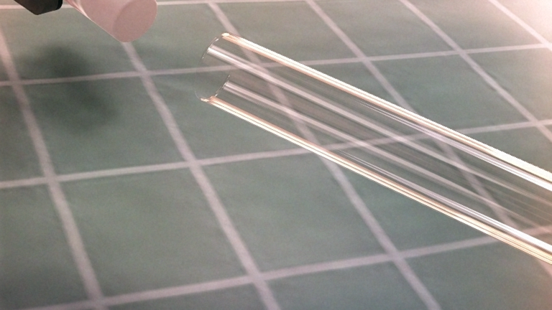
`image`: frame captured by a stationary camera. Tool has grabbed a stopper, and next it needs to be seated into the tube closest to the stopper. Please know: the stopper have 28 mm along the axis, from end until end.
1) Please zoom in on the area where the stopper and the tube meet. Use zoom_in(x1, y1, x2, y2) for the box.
zoom_in(70, 0, 340, 270)
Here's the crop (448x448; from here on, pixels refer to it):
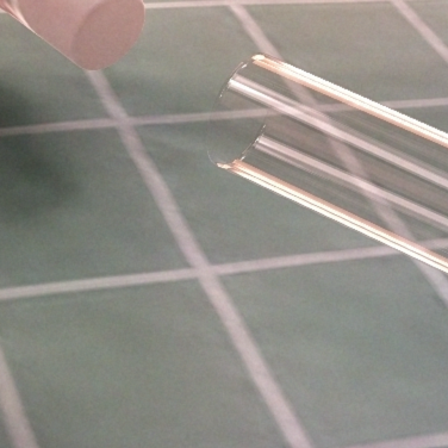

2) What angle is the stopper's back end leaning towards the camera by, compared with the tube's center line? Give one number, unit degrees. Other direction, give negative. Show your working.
Leading end at x=111, y=33
10 mm back along its center line: x=75, y=2
If it were straight, that would be at x=65, y=12
The difference has a component of 3.2 px farther from the camera
At about 3.23 px/mm, that's 3.2 / 3.23 = 1.0 mm
Its back end leans asin(1.0 / 10) = 6° that way, so its leading end points closer to the camera
Answer: -6

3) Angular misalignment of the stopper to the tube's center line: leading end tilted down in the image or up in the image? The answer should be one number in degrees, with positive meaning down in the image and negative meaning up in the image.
14

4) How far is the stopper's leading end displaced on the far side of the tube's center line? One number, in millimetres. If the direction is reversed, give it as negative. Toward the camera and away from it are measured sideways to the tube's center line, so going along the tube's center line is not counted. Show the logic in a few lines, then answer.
Leading end at x=111, y=33, tube at x=241, y=109
Gap along the axis ≈ 30.6 mm
Pushed straight in, it lands at x=258, y=99
Its miss has a component of 11.6 px farther from the camera
Scale that way ≈ 2.73 px/mm
Offset = 11.6 / 2.73 = 4.2 mm
Answer: 4.2

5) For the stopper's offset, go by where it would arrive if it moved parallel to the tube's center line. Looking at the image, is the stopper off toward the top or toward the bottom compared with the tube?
It's off toward the top of the image.
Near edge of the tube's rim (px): x=217, y=99
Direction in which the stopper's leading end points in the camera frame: [0.68, 0.59, -0.43]
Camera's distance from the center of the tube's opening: 27.0 cm
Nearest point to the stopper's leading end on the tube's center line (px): x=92, y=42
